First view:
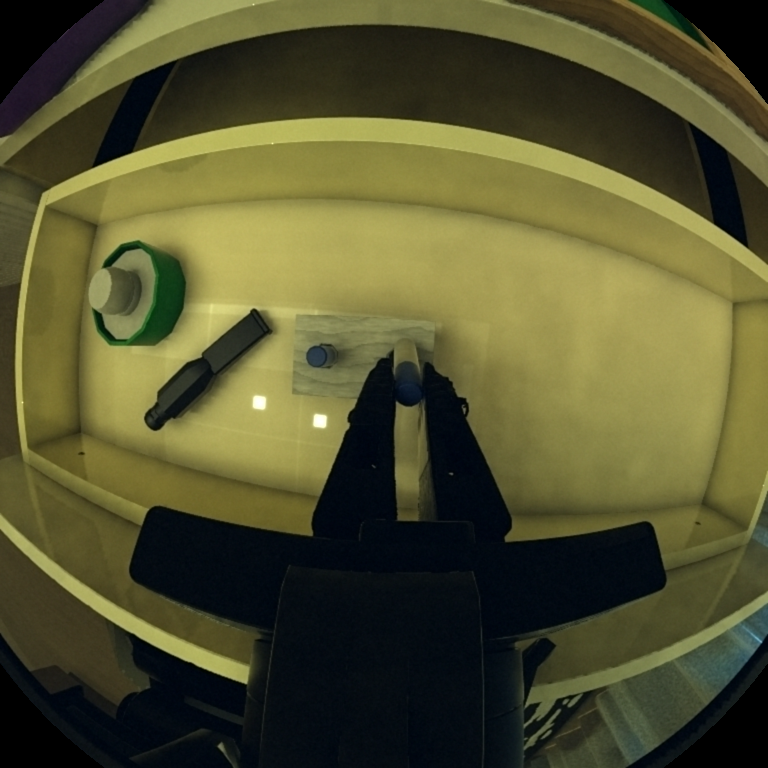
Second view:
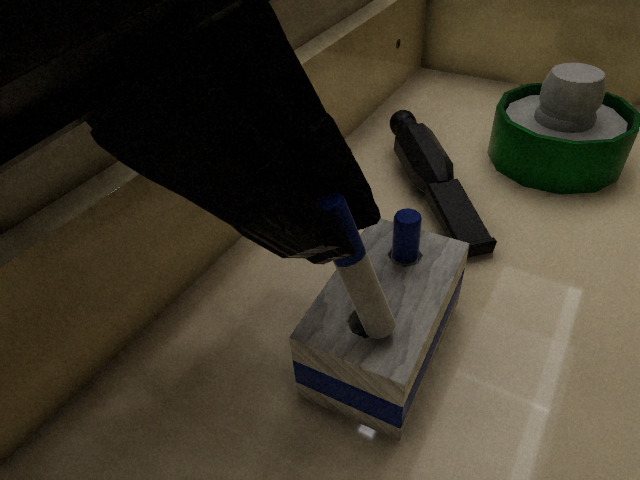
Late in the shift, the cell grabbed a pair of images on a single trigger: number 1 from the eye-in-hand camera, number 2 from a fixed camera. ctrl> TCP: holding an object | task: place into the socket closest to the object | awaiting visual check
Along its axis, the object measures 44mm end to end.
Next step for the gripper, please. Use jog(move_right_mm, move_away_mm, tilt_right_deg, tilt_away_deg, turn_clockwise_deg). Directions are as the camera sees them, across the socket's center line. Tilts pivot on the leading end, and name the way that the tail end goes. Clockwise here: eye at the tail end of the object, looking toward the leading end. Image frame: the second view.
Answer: jog(-4.3, 4.2, 19, -6, 0)
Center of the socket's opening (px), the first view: (398, 360)
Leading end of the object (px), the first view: (404, 347)
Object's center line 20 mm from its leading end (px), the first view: (406, 365)
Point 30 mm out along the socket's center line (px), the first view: (398, 362)
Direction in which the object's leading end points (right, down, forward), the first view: [0.03, -0.43, 0.90]
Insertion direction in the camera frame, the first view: [0.04, -0.09, 0.99]
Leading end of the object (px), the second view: (380, 327)
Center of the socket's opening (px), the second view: (366, 321)
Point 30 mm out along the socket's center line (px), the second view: (367, 247)
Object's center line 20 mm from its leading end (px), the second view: (358, 275)
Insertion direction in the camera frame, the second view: [0.05, 0.75, 0.66]
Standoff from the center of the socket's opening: 3 mm
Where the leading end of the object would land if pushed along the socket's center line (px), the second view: (380, 334)
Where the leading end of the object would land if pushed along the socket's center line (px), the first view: (404, 347)
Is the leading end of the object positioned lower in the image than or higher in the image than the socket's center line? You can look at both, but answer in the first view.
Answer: Higher
